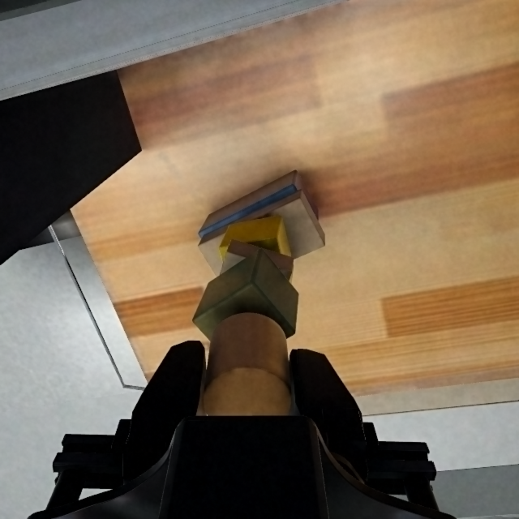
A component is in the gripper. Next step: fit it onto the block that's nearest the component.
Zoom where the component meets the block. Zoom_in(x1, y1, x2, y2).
zoom_in(140, 220, 360, 440)
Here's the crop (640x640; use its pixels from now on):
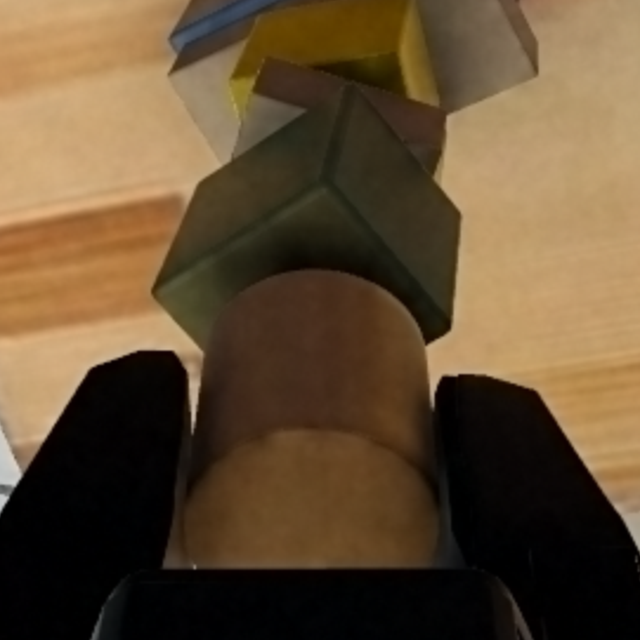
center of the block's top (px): [299, 313]
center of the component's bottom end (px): [315, 361]
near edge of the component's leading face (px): [338, 269]
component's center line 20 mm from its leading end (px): [313, 466]
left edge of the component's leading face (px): [205, 342]
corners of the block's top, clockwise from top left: [144, 294], [325, 179], [456, 333], [275, 436]
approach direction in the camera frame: [0.11, -0.43, 0.89]
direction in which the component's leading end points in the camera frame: [-0.01, -0.45, 0.89]
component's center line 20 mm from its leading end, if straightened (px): [292, 463]
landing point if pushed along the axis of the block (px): [322, 329]

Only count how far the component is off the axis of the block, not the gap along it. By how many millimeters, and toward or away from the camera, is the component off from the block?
1.6 mm away from the camera.

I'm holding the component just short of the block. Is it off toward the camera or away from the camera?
It's off away from the camera.

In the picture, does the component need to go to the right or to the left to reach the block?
It needs to go to the left.

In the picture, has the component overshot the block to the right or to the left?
It has overshot to the right.

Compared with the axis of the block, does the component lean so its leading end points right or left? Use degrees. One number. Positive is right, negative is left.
-7.0
